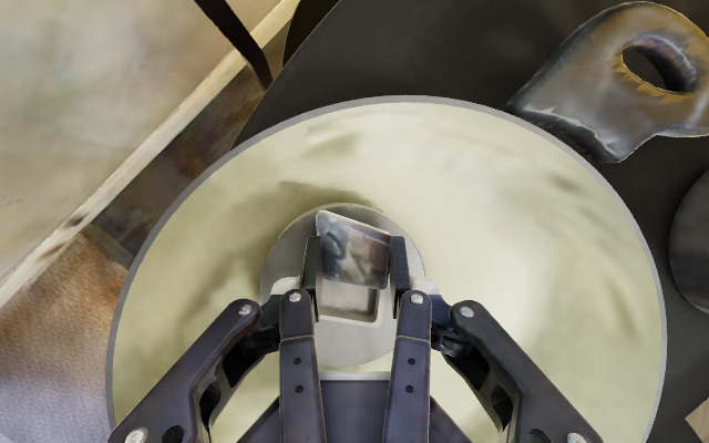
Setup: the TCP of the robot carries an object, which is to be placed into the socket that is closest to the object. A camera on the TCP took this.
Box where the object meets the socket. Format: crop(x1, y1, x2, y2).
crop(170, 90, 440, 360)
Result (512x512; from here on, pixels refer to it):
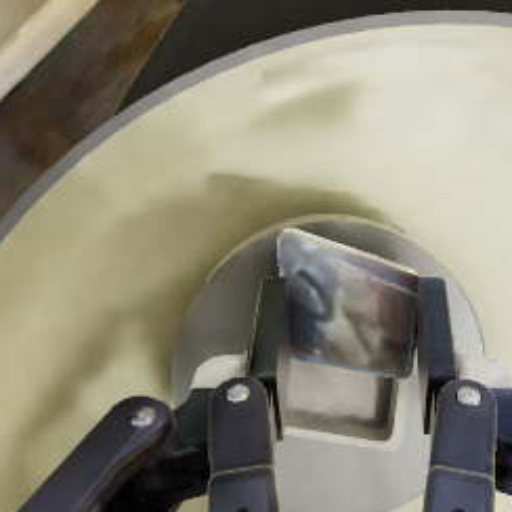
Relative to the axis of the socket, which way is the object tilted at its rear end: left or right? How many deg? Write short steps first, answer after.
Leading end at [344, 296]
10 mm back along its center line: [345, 304]
If it were straight, that would be at [347, 304]
The difference has a component of 2.0 px left
At about 3.59 px/mm, that's 2.0 / 3.59 = 0.6 mm
Its rear end leans asin(0.6 / 10) = 3° that way, so its leading end points right
Answer: 3° left
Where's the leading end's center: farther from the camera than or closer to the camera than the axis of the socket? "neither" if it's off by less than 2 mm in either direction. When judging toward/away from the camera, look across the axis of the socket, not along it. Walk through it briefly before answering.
Leading end at [344, 296], socket at [332, 378]
Gap along the axis ≈ 5.5 mm
Pushed straight in, it lands at [343, 292]
Its miss has a component of 80.1 px closer to the camera
Scale that way ≈ 3.17 px/mm
Offset = 80.1 / 3.17 = 25.3 mm
Answer: Closer
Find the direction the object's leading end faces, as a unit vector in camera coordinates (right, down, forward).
[-0.03, -0.13, 0.99]
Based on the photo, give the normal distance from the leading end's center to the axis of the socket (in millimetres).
27.1
